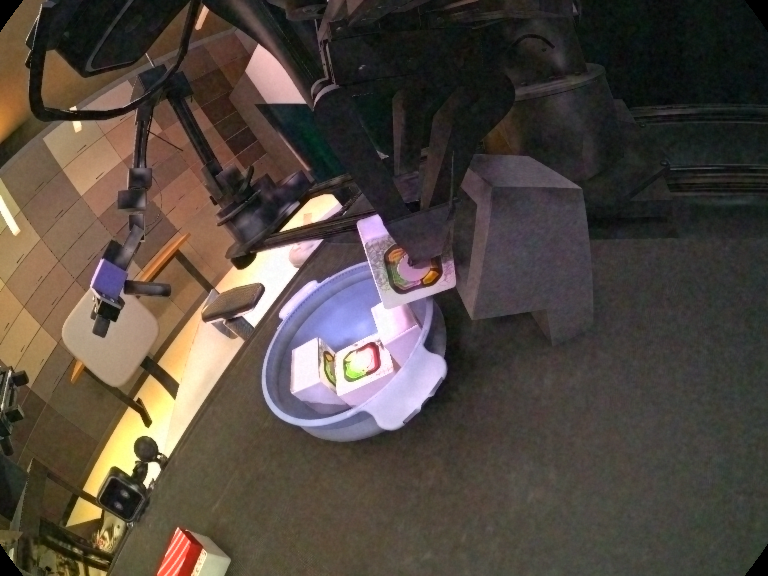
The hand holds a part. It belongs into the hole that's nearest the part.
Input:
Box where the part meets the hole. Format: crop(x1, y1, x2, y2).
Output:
crop(310, 150, 490, 330)
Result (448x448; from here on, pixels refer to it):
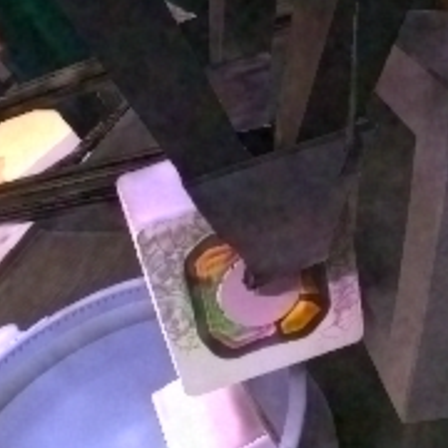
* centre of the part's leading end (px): [333, 230]
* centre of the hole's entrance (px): [379, 213]
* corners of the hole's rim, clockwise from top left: [366, 83], [417, 136], [389, 343], [350, 270]
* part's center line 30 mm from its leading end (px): [185, 278]
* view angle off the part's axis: 75 deg
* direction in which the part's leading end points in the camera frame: [0.95, -0.32, 0.03]
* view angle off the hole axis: 71 deg
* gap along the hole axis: 6.1 mm
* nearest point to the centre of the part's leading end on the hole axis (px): [348, 215]
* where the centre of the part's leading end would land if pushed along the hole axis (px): [363, 228]
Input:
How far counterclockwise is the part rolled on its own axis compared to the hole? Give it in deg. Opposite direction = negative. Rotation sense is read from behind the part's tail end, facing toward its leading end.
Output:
0
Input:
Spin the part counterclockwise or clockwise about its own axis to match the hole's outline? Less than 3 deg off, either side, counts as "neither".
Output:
neither
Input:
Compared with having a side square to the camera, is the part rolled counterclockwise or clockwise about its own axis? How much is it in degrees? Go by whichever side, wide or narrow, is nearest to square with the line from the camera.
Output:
clockwise, 34 deg
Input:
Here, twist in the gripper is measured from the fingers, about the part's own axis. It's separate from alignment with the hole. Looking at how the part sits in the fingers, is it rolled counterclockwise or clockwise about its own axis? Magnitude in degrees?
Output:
counterclockwise, 4 deg
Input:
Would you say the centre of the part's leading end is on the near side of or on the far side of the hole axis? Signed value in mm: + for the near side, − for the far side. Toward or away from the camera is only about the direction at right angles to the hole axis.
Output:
-10.5
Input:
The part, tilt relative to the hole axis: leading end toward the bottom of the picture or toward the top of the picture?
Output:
up
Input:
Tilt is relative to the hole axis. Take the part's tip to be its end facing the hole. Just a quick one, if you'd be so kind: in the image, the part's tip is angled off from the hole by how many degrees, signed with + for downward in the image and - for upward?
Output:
-13°
